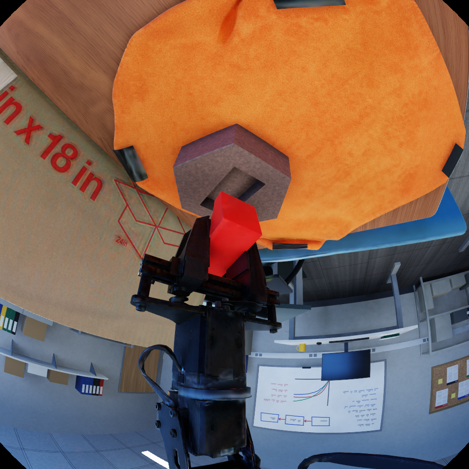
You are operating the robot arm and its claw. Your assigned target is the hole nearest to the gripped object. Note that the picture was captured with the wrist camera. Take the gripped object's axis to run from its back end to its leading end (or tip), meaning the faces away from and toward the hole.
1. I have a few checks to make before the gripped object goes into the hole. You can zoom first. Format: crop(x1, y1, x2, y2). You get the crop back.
crop(140, 110, 300, 270)
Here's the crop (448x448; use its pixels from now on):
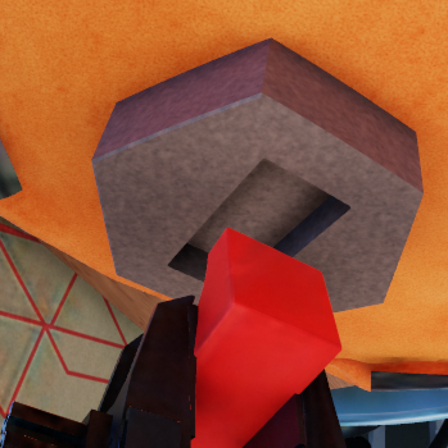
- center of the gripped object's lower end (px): x=219, y=324
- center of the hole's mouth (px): x=251, y=237
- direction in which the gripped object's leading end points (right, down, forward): [-0.09, -0.70, 0.71]
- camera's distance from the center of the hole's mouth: 18.4 cm
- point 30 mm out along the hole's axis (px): x=240, y=320
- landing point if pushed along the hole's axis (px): x=232, y=239
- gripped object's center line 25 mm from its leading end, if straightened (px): x=206, y=406
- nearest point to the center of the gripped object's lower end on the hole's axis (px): x=239, y=323
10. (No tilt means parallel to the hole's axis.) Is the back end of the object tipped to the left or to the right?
right
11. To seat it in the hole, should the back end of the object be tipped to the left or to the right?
left
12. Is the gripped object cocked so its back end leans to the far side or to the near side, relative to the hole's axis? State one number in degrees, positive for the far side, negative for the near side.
-16
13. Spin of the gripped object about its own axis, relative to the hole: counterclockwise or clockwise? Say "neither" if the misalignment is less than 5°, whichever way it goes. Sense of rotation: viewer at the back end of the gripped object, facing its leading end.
neither
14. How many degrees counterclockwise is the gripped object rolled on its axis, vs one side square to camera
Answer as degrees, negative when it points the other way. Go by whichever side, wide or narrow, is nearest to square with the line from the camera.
-32
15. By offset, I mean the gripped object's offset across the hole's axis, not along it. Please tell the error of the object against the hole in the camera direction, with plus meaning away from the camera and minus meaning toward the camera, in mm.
+2.1 mm
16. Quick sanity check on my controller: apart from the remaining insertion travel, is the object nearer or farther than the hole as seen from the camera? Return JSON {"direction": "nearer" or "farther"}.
{"direction": "farther"}
